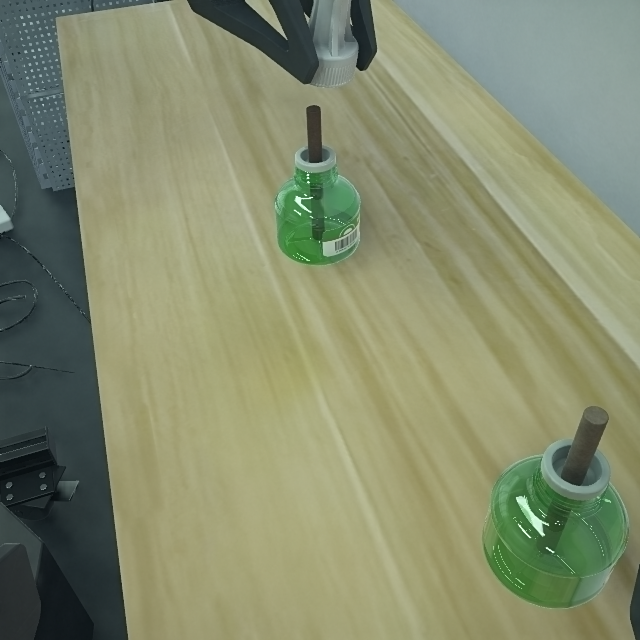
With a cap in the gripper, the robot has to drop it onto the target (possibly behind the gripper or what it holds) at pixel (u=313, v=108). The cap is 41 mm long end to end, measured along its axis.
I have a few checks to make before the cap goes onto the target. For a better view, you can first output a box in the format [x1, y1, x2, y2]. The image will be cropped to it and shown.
[240, 0, 420, 180]
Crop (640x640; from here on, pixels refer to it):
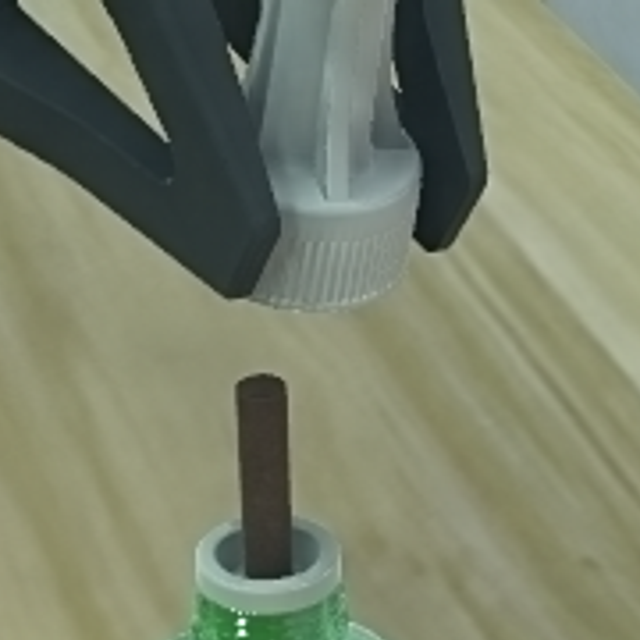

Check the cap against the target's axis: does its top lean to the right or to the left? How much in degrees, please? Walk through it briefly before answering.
Lower end at [294, 247]
30 mm back along its center line: [326, 21]
If it were straight, that would be at [288, 7]
The difference has a component of 38.0 px to the right
At about 8.37 px/mm, that's 38.0 / 8.37 = 4.5 mm
Its top leans asin(4.5 / 30) = 9° that way, so its lower end points to the left
Answer: Right, 9°

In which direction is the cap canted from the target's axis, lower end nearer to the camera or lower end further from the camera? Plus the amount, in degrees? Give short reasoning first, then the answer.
If it were straight, the cap would be seen about 65° from end-on
It's seen about 59° from end-on
Its top leans 65 - 59 = 6° nearer to the camera, so its lower end points further from the camera
Answer: Further, 6°

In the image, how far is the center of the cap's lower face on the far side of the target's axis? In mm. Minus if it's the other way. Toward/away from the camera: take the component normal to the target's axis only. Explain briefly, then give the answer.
Lower end at [294, 247], target at [260, 385]
Gap along the axis ≈ 23.5 mm
Pushed straight on, it lands at [299, 415]
Its miss has a component of 31.4 px nearer to the camera
Scale that way ≈ 3.62 px/mm
Offset = 31.4 / 3.62 = 8.7 mm
Answer: -8.7
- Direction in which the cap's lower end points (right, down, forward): [-0.12, 0.63, 0.77]
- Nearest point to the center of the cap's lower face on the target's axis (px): [254, 219]
